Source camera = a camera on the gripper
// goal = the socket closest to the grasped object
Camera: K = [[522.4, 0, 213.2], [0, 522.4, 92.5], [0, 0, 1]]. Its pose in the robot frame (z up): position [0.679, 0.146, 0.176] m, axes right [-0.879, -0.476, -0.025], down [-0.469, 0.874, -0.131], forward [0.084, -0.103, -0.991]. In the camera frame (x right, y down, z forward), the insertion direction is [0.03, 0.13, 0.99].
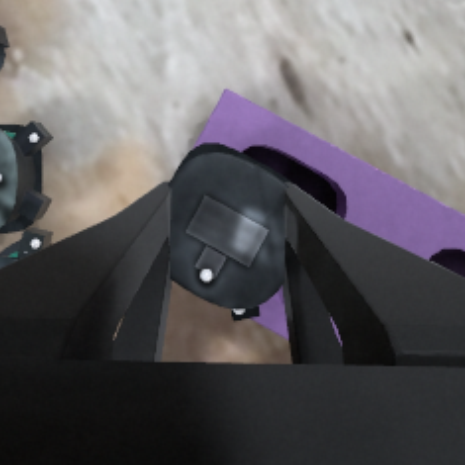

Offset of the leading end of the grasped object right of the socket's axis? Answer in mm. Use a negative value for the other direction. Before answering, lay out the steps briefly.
Leading end at (224, 223), socket at (272, 220)
Gap along the axis ≈ 12.9 mm
Pushed straight in, it lands at (224, 218)
Its miss has a component of 48.3 px left
Scale that way ≈ 3.42 px/mm
Offset = 48.3 / 3.42 = 14.1 mm
=> -14.1
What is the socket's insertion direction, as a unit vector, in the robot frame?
[0.00, 0.00, -1.00]
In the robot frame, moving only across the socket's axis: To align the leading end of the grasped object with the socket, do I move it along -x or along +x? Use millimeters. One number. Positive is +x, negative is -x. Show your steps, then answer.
Move right ≈ 14.1 mm, along [-0.88, -0.48, 0.00]
Move down in the image ≈ 0.7 mm, along [-0.48, 0.88, 0.00]
x: 14.1 × -0.88 + 0.7 × -0.48 = -12.7 mm
=> -12.7
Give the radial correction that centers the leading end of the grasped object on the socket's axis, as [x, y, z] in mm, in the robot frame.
[-12.7, -6.1, 0.0]
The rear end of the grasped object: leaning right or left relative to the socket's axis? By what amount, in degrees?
0 degrees
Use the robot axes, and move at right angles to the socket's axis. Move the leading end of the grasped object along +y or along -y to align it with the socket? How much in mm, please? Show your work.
Move right ≈ 14.1 mm, along [-0.88, -0.48, 0.00]
Move down in the image ≈ 0.7 mm, along [-0.48, 0.88, 0.00]
y: 14.1 × -0.48 + 0.7 × 0.88 = -6.2 mm
=> 6.2 mm -y
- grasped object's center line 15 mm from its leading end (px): (223, 232)
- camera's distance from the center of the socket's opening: 15.8 cm
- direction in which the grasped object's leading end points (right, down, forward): [0.03, 0.10, 1.00]
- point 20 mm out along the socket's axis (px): (279, 229)
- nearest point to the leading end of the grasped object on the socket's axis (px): (276, 226)
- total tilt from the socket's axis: 2 degrees
